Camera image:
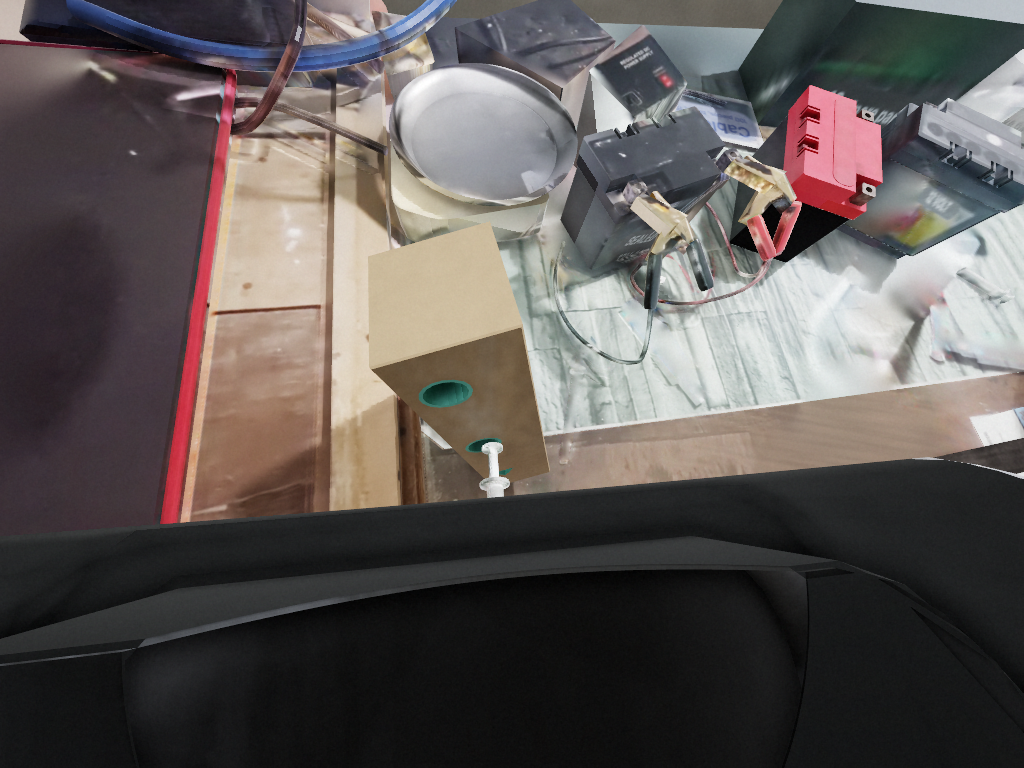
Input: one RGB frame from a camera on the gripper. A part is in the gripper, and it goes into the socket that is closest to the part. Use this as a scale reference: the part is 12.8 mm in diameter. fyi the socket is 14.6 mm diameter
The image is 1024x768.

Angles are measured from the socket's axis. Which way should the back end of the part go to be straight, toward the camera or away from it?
Away from the camera, by 8°.
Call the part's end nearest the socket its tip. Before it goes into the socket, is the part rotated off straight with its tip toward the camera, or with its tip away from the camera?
It's rotated with its tip away from the camera.
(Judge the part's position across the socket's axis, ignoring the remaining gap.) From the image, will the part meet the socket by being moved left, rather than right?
Yes
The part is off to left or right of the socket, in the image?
Right
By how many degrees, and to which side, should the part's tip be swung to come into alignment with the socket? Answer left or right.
7 degrees, left
